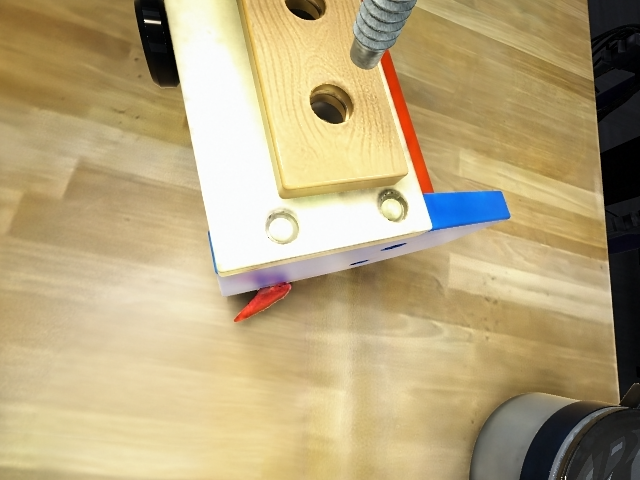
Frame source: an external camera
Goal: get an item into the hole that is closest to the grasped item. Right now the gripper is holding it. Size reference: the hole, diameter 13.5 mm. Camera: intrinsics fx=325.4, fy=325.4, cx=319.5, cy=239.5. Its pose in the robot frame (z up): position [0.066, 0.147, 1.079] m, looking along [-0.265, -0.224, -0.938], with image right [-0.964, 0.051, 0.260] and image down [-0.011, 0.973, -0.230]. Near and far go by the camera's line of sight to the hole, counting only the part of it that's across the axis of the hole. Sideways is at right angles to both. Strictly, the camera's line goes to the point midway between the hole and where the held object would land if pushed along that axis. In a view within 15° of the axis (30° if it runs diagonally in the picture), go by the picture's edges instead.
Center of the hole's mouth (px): (331, 103)
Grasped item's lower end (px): (363, 58)
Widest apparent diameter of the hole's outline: 46 px
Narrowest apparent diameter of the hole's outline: 37 px
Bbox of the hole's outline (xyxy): [309, 83, 352, 123]
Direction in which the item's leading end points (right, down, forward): [-0.23, 0.28, 0.93]
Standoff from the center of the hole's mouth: 12 mm
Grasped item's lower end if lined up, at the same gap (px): (345, 73)
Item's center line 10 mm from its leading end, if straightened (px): (379, 27)
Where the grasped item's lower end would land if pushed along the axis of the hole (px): (347, 88)
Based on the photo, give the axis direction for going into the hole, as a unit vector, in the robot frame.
[0.00, 0.00, -1.00]
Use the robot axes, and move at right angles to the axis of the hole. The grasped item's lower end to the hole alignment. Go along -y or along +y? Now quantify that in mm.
+y, 6 mm
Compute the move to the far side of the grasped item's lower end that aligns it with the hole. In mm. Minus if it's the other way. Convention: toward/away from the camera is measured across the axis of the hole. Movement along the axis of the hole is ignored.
-8
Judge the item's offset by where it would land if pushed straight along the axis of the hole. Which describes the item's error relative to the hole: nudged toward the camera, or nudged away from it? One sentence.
It's nudged away from the camera.
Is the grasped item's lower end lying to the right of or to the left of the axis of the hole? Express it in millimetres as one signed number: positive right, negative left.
2
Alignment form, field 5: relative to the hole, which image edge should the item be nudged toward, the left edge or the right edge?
Left edge
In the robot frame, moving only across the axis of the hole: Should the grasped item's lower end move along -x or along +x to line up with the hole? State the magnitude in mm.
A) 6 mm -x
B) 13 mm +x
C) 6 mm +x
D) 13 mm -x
C
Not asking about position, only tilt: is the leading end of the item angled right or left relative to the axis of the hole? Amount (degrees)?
Right, 3°
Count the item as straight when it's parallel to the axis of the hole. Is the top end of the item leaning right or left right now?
Left
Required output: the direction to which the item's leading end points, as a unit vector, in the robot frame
[-0.03, 0.05, -1.00]
